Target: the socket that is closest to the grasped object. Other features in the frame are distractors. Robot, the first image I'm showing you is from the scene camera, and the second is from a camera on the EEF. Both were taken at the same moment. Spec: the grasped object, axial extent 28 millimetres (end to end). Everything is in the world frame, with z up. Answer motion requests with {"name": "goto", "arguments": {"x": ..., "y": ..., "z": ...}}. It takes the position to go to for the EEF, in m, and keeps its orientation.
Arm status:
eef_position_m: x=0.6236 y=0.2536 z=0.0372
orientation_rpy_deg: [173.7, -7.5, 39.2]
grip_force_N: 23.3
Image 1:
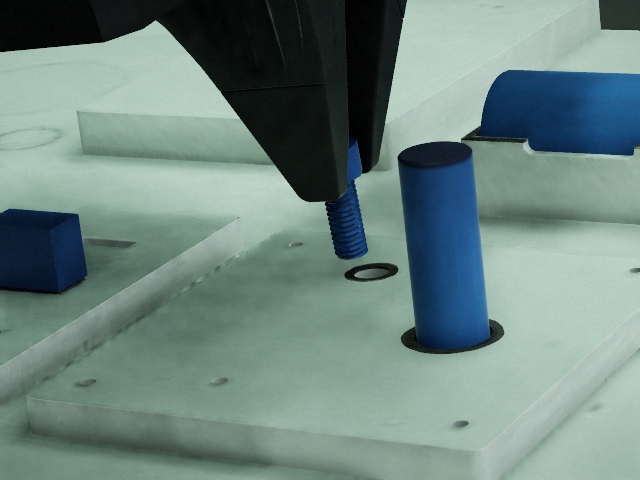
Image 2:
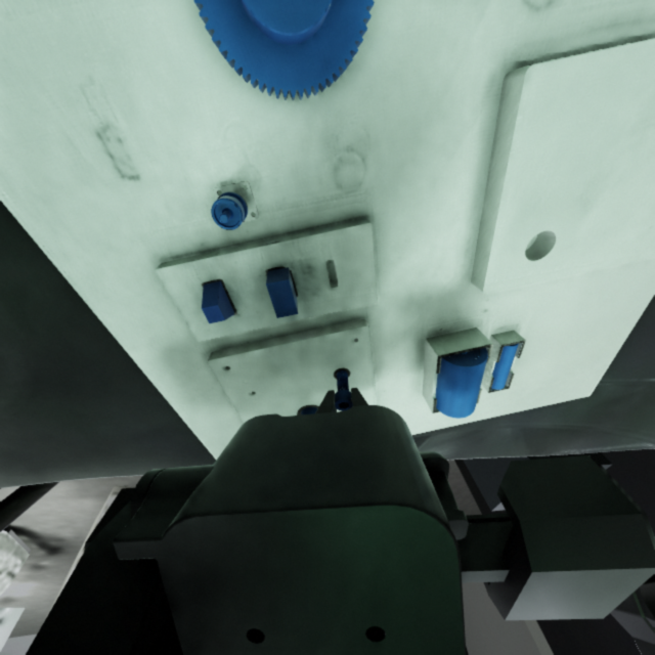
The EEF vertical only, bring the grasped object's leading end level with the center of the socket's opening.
{"name": "goto", "arguments": {"x": 0.6236, "y": 0.2536, "z": 0.0327}}

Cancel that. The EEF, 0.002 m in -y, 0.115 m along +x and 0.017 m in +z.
{"name": "goto", "arguments": {"x": 0.7386, "y": 0.2516, "z": 0.0542}}
